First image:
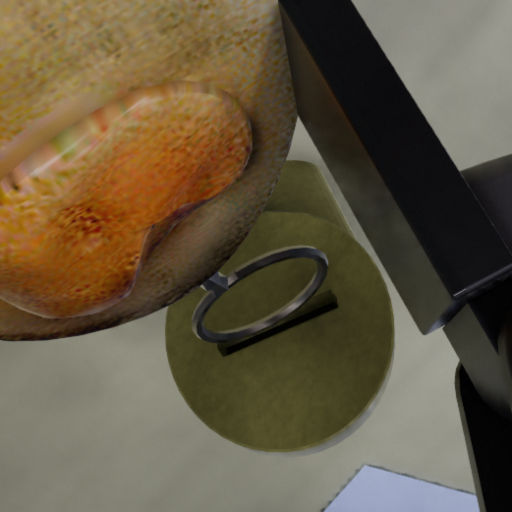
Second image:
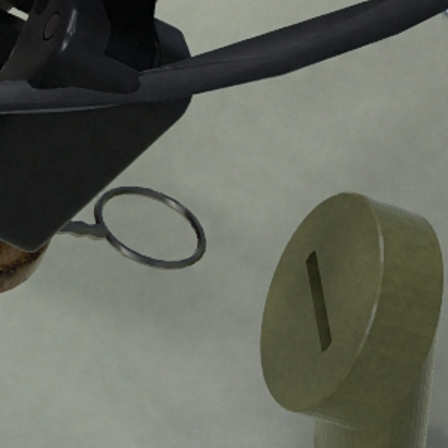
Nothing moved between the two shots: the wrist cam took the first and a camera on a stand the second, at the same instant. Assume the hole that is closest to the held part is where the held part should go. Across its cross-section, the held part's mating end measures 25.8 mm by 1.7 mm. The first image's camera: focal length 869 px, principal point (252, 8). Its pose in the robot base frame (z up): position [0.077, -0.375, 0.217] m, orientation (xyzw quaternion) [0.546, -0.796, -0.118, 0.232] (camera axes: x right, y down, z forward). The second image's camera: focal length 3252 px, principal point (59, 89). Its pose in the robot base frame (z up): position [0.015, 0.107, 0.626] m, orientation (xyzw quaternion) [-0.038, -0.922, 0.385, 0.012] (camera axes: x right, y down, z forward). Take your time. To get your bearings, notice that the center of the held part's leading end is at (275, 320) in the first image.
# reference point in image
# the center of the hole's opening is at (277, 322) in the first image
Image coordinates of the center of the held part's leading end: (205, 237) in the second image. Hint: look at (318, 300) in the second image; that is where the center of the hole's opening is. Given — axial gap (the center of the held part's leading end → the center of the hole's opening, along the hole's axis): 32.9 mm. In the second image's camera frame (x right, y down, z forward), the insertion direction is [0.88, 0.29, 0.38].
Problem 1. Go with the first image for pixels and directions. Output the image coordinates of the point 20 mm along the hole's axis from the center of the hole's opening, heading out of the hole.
(265, 303)

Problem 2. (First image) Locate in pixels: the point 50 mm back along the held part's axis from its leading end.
(208, 201)

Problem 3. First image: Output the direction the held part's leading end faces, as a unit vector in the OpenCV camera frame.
[0.21, 0.60, 0.77]

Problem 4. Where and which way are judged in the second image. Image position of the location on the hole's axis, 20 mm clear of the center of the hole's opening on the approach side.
(241, 276)

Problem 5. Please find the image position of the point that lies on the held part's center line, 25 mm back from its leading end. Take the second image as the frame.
(97, 218)

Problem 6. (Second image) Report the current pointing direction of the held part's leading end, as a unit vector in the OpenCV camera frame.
[0.94, 0.18, 0.30]

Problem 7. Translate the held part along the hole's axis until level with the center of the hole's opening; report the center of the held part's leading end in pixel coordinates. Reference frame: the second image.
(333, 277)

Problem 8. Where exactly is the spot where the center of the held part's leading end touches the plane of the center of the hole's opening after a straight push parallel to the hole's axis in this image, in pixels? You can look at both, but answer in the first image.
(294, 350)

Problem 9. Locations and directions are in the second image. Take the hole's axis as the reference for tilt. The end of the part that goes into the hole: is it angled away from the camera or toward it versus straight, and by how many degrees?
Toward the camera, 4.9°

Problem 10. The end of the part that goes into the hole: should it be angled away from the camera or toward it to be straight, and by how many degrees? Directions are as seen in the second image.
Away from the camera, 4.9°

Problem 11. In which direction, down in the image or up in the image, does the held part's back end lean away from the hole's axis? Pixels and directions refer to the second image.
down

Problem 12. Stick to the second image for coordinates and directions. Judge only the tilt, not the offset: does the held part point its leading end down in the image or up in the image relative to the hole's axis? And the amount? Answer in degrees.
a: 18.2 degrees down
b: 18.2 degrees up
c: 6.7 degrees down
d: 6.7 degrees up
d

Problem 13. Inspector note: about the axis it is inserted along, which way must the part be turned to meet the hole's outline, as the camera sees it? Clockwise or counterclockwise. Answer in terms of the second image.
clockwise

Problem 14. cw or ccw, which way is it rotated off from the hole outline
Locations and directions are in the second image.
ccw

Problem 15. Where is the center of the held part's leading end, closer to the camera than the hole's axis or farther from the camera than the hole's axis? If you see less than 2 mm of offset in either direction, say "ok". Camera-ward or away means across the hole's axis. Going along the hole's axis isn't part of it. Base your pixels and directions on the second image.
closer
